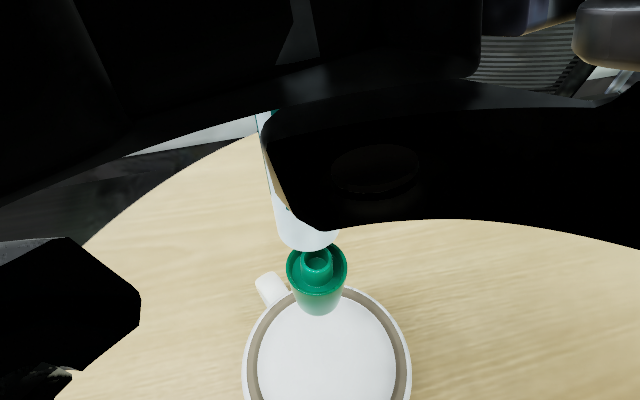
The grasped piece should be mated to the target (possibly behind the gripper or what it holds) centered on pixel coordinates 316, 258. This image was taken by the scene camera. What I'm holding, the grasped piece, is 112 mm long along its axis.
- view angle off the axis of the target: 26.9°
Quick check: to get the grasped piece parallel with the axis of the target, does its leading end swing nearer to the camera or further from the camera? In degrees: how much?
further, 3.7°
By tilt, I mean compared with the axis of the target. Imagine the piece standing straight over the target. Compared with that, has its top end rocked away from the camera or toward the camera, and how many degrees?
Away from the camera, 3.7 degrees.
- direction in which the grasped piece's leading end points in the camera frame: [0.03, 0.64, 0.77]
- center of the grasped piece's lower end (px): (308, 226)
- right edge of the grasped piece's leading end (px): (340, 223)
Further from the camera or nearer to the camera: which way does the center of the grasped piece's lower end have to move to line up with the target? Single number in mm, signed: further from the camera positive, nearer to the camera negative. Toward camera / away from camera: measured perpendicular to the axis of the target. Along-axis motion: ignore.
-7.9
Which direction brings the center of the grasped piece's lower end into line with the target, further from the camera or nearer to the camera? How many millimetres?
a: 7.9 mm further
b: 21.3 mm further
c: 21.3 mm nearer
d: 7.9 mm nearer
d
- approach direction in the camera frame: [0.01, 0.59, 0.81]
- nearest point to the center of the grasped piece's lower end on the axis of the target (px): (315, 249)
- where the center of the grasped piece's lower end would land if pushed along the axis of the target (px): (309, 234)
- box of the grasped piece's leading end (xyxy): [277, 201, 340, 253]
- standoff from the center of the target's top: 5.1 mm
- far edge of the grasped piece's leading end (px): (307, 201)
